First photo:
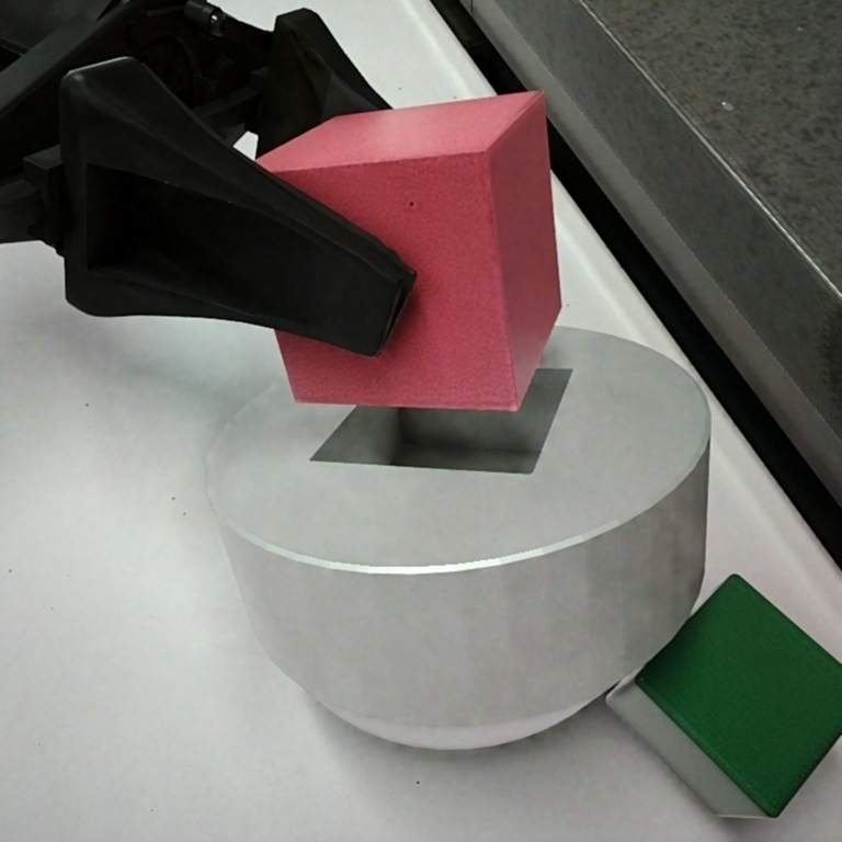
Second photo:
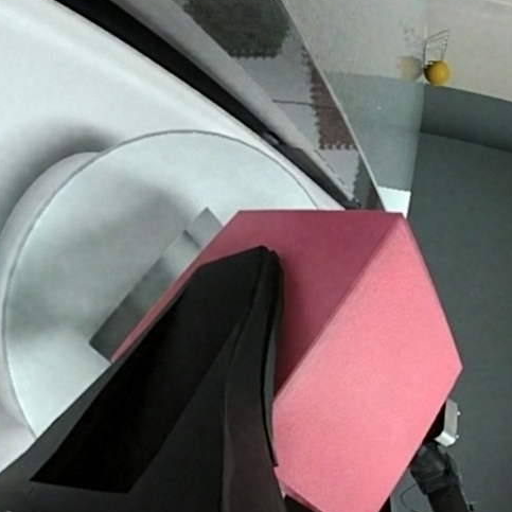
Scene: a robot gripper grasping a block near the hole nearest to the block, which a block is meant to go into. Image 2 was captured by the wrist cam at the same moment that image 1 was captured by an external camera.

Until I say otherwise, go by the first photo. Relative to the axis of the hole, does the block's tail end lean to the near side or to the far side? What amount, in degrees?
near side, 4 degrees

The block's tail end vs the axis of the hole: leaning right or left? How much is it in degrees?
left, 1 degree

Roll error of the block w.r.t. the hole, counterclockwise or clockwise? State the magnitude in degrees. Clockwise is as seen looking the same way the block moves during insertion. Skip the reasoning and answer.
0 degrees

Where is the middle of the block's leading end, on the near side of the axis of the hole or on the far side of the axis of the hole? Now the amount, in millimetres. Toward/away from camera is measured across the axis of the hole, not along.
near side, 0.1 mm

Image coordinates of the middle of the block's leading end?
(436, 353)

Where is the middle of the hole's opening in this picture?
(449, 411)

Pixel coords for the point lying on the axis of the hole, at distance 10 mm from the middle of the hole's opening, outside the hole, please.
(444, 380)

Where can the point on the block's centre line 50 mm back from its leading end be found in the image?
(406, 170)

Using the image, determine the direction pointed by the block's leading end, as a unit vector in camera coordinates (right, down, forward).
[0.16, 0.84, 0.51]

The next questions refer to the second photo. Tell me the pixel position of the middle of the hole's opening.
(205, 328)

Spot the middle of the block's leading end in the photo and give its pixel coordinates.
(233, 340)

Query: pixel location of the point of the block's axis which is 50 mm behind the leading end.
(353, 382)

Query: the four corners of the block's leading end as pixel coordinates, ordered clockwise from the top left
(238, 208), (323, 327), (230, 456), (109, 359)

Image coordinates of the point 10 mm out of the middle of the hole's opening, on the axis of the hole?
(220, 332)

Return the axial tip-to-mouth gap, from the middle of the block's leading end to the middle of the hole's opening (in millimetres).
18.8 mm

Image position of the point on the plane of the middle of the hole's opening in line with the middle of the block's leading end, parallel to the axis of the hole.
(205, 331)

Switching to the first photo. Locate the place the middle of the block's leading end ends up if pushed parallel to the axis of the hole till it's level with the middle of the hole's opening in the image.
(445, 412)
